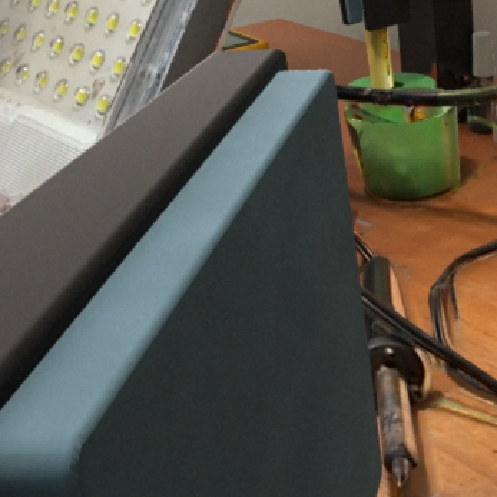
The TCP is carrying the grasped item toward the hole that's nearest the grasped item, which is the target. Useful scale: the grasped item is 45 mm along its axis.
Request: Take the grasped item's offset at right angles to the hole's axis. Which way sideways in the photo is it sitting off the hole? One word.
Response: left
